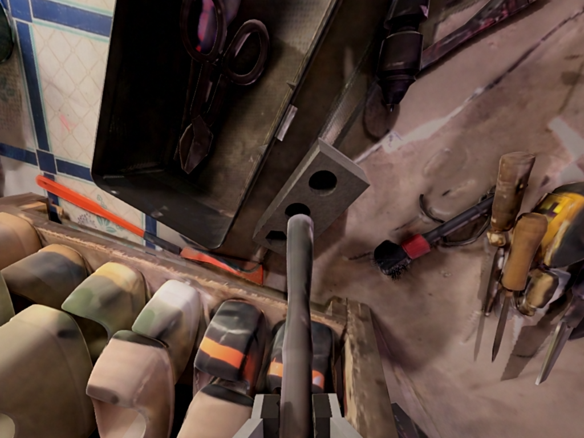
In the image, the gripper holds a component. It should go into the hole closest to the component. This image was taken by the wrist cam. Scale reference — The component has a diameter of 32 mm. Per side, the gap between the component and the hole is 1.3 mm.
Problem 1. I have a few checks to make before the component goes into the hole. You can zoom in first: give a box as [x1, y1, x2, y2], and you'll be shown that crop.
[230, 170, 340, 280]
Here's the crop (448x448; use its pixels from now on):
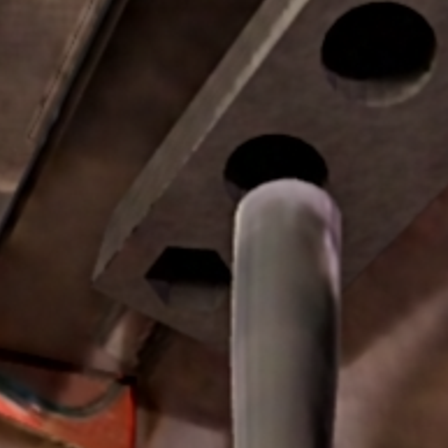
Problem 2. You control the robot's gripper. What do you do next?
Swing the component's rear end 4 degrees toward the camera, pivoting on its leading end. Shift the component 0.005 m left. Then push it straight in.
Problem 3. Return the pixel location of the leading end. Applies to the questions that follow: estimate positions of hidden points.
x=288, y=202
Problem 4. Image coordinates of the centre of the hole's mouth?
x=275, y=178
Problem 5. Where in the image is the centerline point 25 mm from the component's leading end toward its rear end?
x=287, y=257
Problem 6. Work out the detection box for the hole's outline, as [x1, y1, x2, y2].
[223, 134, 328, 220]
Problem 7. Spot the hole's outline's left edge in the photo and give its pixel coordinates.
x=222, y=176
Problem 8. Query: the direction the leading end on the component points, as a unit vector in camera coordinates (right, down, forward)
[0.04, -0.65, 0.76]
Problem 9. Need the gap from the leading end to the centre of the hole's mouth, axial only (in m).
0.013
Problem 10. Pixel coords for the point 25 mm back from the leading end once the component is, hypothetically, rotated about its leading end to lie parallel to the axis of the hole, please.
x=287, y=253
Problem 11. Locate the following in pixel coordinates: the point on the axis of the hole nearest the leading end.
x=274, y=202
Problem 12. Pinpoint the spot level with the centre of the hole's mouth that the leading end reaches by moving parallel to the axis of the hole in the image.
x=289, y=178
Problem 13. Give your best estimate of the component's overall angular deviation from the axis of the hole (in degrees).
4
